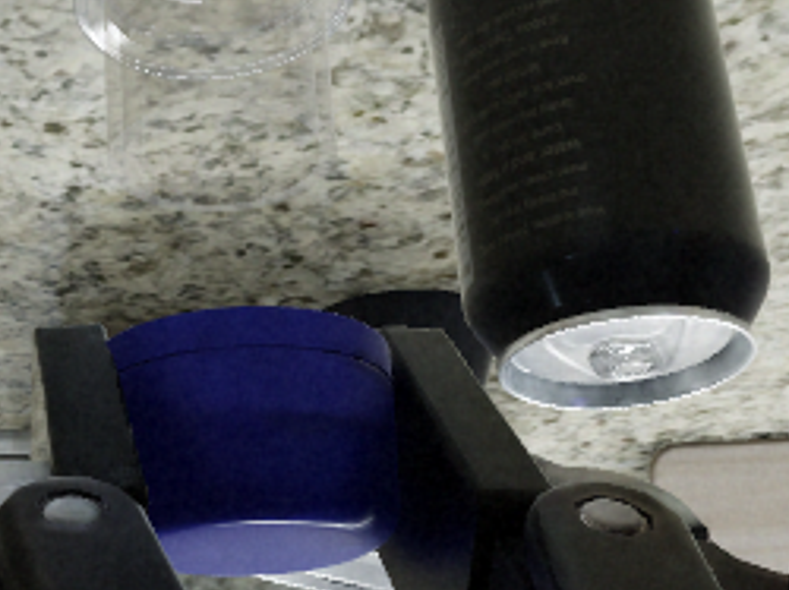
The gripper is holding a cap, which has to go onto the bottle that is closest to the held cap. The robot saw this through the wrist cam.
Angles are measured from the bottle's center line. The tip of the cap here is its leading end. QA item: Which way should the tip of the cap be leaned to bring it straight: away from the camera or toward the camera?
The tip should be leaned 3° away from the camera.

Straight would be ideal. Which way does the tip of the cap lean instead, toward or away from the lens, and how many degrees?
Toward the lens, 3°

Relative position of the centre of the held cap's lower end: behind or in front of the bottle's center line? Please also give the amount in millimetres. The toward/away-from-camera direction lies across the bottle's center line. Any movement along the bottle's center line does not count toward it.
in front, 3.9 mm

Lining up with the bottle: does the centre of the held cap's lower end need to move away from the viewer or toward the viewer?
away

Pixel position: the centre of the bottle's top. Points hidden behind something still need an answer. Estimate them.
[221, 158]

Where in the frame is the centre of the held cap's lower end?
[237, 358]

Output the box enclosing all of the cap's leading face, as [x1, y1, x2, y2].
[91, 304, 388, 403]

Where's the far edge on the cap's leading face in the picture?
[239, 403]

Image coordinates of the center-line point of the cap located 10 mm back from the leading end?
[243, 453]

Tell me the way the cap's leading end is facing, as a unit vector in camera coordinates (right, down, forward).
[0.01, -0.92, 0.38]

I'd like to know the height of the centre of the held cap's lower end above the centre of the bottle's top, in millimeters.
25.7 mm

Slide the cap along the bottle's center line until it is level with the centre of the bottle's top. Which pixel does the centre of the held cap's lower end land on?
[225, 140]

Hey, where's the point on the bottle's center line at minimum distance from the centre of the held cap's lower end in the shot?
[232, 373]
